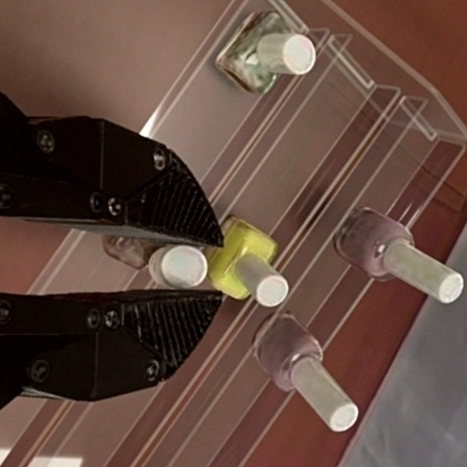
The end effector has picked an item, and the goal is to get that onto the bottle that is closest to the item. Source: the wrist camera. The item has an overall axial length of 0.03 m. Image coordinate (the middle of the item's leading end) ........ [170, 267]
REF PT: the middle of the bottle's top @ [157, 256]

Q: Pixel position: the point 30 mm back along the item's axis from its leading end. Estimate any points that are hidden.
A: [184, 266]
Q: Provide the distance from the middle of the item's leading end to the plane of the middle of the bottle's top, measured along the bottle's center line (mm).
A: 23.6 mm
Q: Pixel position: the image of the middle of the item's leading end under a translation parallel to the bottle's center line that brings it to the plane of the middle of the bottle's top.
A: [158, 248]
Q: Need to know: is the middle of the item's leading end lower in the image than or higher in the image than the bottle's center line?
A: higher
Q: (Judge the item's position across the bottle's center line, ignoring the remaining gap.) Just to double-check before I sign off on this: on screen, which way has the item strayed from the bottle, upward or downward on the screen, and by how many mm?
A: Upward, 3.3 mm
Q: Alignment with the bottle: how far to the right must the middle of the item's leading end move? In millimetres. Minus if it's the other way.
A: -1.1
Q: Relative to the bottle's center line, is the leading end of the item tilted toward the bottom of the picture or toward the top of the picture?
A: down
